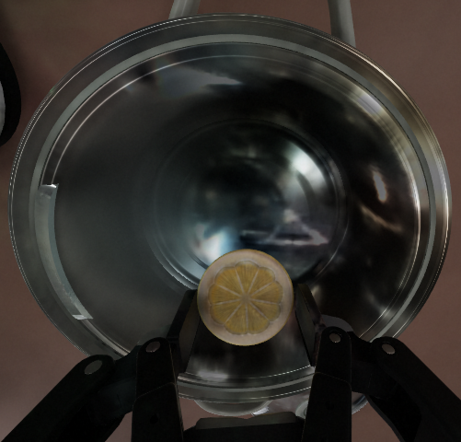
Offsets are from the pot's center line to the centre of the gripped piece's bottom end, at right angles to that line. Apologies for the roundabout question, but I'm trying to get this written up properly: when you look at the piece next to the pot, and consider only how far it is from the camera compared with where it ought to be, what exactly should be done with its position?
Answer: Move it closer to the camera
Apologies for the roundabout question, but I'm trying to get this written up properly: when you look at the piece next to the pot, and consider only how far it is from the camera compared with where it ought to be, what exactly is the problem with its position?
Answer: It's too far from the camera
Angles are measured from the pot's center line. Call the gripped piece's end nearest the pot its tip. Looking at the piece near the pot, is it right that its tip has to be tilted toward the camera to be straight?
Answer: Yes
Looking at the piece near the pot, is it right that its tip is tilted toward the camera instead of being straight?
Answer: No
